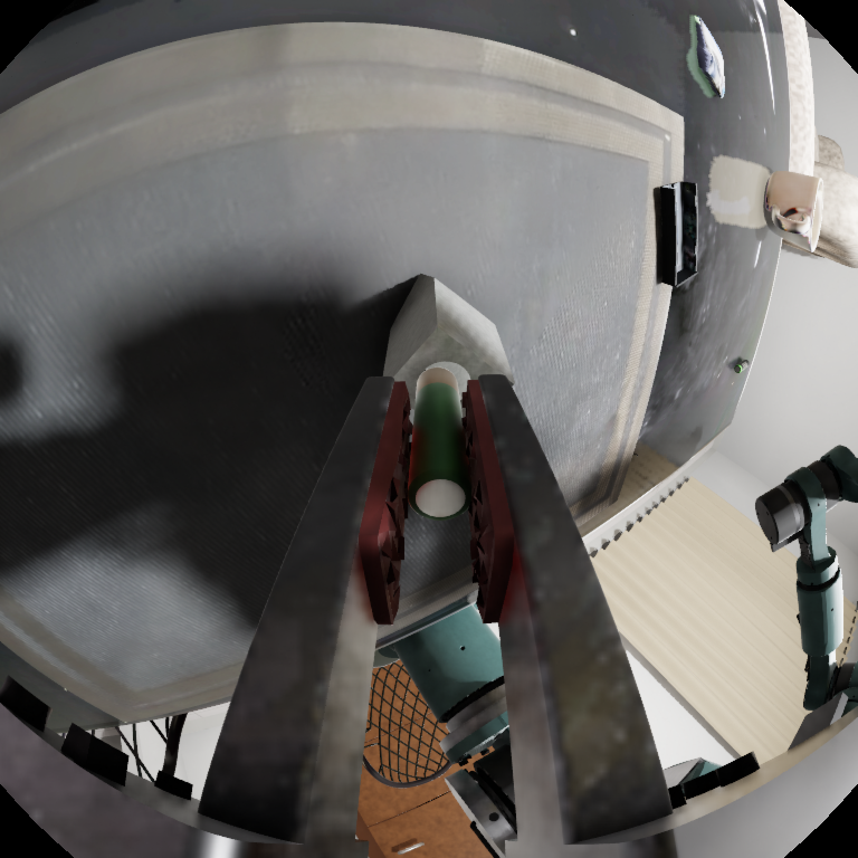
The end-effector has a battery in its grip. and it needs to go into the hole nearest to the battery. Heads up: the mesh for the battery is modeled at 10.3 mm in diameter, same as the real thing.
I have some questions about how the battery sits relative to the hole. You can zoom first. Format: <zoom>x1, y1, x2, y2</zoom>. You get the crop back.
<zoom>330, 310, 570, 550</zoom>
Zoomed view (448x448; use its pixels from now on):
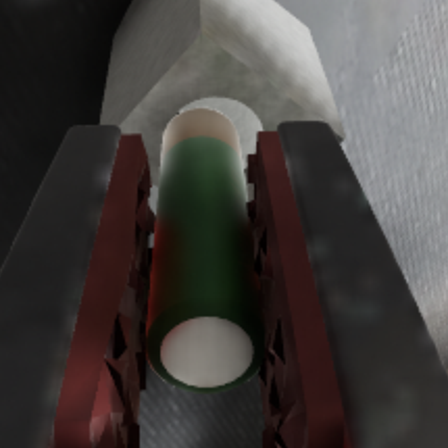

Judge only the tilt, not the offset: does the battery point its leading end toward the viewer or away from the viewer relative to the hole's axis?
Away

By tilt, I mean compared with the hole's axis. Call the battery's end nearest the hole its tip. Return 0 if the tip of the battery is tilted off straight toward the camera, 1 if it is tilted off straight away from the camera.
1

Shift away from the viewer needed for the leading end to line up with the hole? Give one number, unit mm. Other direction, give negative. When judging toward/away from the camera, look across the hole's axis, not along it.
+3.8

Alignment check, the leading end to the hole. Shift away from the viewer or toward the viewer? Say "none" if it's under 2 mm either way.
Away

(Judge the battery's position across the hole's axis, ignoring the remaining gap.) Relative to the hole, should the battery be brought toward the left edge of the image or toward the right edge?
It should be brought toward the right edge.
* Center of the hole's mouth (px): [214, 139]
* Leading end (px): [200, 138]
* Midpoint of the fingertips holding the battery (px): [200, 203]
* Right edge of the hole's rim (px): [263, 136]
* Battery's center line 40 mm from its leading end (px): [205, 321]
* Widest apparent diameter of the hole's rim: 98 px
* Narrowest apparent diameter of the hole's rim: 80 px
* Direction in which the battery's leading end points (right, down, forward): [0.01, -0.50, 0.86]
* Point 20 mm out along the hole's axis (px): [221, 230]
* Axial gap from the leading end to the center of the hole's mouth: 5.2 mm
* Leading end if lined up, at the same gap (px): [216, 160]
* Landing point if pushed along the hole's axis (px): [199, 117]
